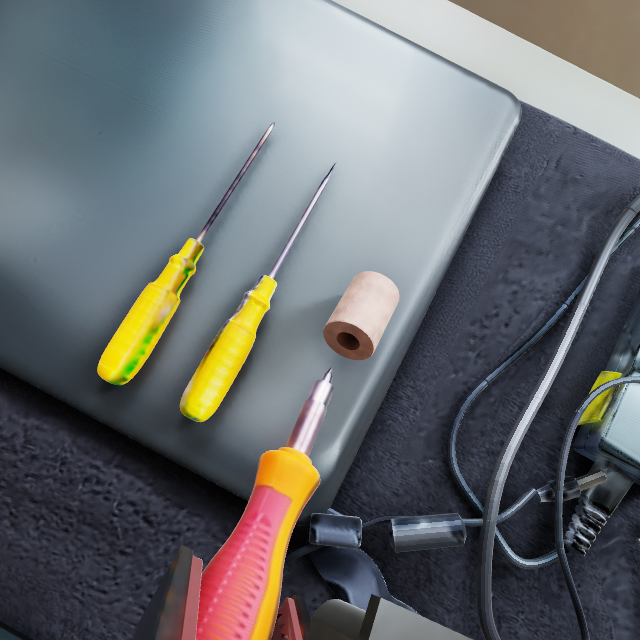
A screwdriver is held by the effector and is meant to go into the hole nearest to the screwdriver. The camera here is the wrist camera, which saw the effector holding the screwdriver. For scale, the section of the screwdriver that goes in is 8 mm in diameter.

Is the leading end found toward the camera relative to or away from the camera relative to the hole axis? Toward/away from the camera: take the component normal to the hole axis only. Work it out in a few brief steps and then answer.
Leading end at [331, 368], hole at [348, 341]
Gap along the axis ≈ 16.5 mm
Pushed straight in, it lands at [349, 335]
Its miss has a component of 5.6 px toward the camera
Scale that way ≈ 1.63 px/mm
Offset = 5.6 / 1.63 = 3.4 mm
=> toward
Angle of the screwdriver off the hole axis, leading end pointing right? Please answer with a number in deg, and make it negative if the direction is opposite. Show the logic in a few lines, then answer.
Leading end at [331, 368]
50 mm back along its center line: [276, 502]
If it were straight, that would be at [262, 494]
The difference has a component of 15.9 px right
At about 3.46 px/mm, that's 15.9 / 3.46 = 4.6 mm
Its tail end leans asin(4.6 / 50) = 5° that way, so its leading end points left
=> -5
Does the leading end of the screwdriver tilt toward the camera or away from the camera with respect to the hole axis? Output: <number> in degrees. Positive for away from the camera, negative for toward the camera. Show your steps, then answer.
If it were straight, the screwdriver would be seen about 56° from end-on
It's seen about 57° from end-on
Its tail end leans 57 - 56 = 1° away from the camera, so its leading end points toward the camera
=> -1
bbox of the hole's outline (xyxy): [336, 332, 359, 350]
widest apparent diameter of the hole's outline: 25 px
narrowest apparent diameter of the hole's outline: 15 px
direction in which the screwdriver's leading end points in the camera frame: [0.33, -0.72, 0.60]
